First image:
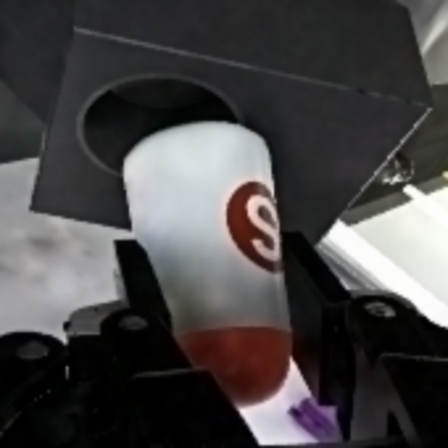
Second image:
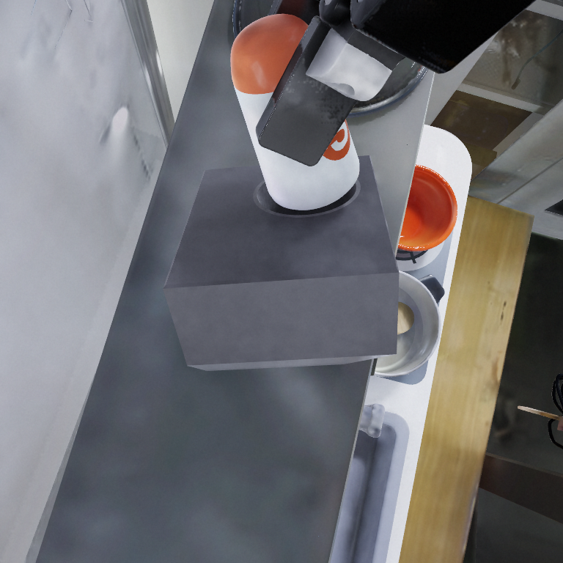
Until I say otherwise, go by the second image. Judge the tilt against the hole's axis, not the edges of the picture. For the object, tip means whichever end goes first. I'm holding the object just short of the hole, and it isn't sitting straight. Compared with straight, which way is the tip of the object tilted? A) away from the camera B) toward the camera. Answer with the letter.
A

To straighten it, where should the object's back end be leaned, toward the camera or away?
It should be leaned away from the camera.

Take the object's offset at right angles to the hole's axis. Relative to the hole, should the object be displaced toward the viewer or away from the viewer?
Away from the viewer

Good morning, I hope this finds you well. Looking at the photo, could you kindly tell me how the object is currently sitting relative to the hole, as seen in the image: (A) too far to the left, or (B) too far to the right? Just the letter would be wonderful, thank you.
B

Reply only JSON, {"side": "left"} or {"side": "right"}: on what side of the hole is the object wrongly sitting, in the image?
{"side": "right"}

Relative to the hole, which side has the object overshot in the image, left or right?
Right

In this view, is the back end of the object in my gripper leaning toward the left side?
Yes
